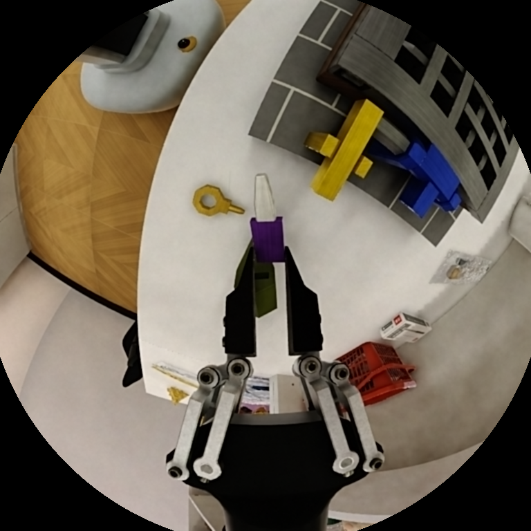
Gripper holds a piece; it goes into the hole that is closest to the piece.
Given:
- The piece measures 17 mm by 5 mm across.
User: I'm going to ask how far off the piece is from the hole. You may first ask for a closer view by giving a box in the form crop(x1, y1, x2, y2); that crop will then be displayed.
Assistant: crop(180, 170, 330, 320)
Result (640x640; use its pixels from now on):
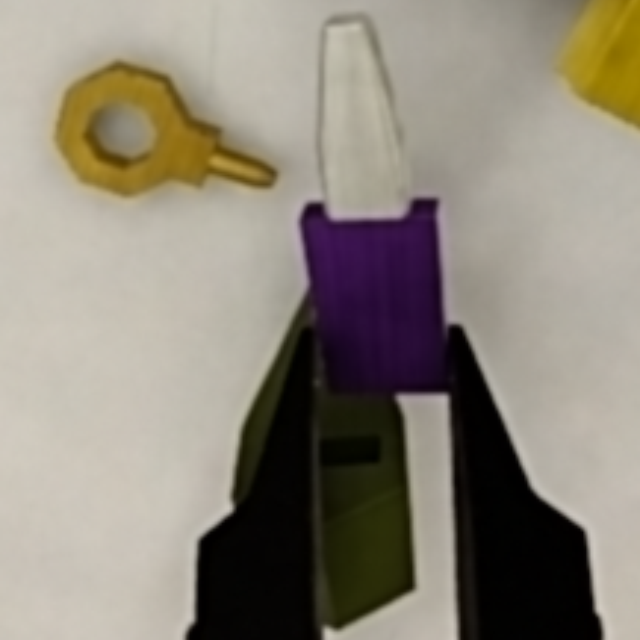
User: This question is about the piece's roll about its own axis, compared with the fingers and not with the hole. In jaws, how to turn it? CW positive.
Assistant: -8°
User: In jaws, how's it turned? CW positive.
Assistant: +8°
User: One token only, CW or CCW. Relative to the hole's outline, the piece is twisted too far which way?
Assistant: CW
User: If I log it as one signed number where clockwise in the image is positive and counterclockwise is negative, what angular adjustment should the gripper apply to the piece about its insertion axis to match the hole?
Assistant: -8°
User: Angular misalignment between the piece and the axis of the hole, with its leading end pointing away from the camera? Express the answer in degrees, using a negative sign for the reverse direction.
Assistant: +1
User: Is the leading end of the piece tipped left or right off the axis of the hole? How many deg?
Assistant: 1° right
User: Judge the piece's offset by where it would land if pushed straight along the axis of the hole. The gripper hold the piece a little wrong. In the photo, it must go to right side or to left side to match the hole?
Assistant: Left side
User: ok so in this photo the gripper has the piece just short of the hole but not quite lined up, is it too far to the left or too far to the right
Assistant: too far to the right
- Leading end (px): [389, 384]
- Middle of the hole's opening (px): [319, 452]
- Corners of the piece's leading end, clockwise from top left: [333, 372], [450, 372], [448, 396], [327, 395]
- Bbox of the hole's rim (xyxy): [259, 435, 379, 470]
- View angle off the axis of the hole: 47°
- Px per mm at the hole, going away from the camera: 4.5
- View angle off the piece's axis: 50°
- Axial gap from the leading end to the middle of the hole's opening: 11.6 mm
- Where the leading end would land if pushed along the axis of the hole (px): [394, 444]
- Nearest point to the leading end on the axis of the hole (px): [309, 393]
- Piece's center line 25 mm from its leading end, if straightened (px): [375, 226]
